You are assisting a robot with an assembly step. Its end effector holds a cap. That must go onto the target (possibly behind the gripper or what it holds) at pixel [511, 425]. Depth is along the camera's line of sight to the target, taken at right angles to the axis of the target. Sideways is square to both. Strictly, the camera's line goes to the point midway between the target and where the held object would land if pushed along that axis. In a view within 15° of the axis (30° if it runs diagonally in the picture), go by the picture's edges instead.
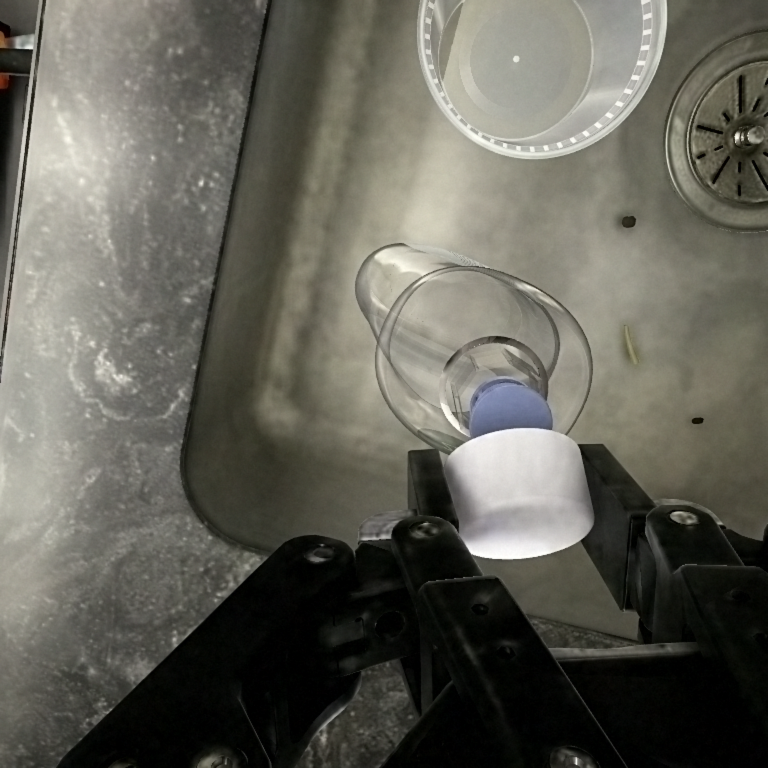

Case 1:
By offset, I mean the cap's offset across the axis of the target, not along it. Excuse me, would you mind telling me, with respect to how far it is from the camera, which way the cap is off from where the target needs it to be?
Too far from the camera
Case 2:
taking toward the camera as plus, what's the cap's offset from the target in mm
-4.8 mm
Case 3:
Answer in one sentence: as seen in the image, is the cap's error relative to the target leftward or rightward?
Its error is leftward.
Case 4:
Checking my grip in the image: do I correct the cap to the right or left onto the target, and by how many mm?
Right, 3.8 mm
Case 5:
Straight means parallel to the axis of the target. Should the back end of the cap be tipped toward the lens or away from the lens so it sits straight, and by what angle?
Toward the lens, 38°
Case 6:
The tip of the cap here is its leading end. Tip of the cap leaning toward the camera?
Yes
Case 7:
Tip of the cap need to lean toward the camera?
No
